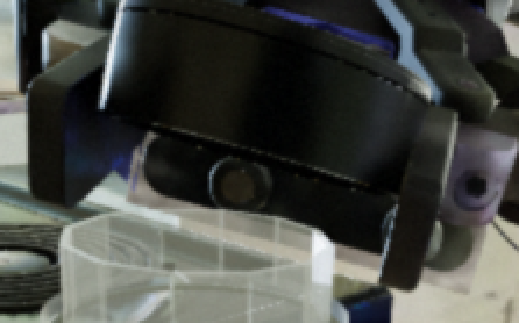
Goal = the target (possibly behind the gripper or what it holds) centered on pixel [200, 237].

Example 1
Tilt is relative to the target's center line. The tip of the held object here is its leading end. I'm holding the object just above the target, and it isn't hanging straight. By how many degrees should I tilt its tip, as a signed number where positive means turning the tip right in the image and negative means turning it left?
12.8°
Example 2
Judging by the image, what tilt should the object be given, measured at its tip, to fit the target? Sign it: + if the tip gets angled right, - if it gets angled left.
12.8°
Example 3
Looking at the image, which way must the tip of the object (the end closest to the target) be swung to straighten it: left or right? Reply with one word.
right
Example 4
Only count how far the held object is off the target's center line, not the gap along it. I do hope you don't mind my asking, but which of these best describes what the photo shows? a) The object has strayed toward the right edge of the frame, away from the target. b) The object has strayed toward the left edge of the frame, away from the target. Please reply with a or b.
a
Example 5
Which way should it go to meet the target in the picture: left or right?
Left
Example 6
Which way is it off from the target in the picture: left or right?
Right
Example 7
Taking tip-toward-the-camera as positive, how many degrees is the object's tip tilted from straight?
10.7 degrees
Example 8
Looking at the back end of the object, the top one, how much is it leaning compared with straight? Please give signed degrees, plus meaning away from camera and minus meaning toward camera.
+10.7°
